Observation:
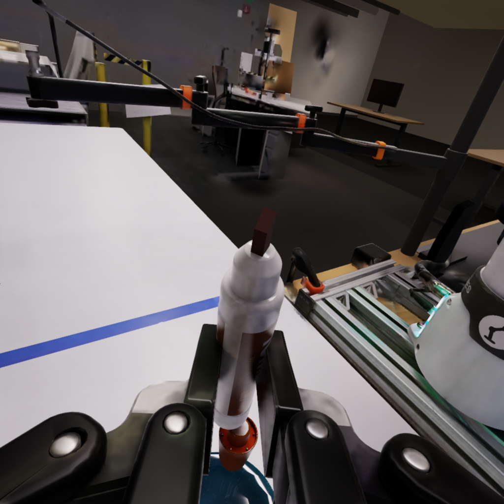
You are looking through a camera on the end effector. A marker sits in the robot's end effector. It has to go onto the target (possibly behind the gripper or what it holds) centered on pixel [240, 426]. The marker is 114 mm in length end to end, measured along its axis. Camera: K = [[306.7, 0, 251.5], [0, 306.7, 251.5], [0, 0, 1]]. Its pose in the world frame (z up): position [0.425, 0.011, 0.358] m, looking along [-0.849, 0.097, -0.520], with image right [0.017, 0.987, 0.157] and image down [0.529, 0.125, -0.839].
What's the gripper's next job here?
Tilt the marker's rear end 12 degrees away from the viewer, pivoting on its bottom. Shift the marker 7 mm to the right and 3 mm toward the viewer. Then slide it straight on.
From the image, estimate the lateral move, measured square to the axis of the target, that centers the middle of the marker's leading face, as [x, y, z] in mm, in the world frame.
[4.1, 6.1, 0.0]
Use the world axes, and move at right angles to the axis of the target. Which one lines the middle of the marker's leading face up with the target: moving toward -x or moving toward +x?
+x
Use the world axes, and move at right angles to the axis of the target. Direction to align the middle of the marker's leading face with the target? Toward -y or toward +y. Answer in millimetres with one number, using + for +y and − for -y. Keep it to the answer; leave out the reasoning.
6
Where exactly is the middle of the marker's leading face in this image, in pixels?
(229, 408)
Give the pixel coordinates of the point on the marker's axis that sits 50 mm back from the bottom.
(239, 357)
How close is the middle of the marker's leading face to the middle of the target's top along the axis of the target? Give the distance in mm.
7 mm
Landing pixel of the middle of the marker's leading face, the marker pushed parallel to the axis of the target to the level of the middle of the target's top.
(227, 417)
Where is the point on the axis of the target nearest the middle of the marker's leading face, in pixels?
(242, 417)
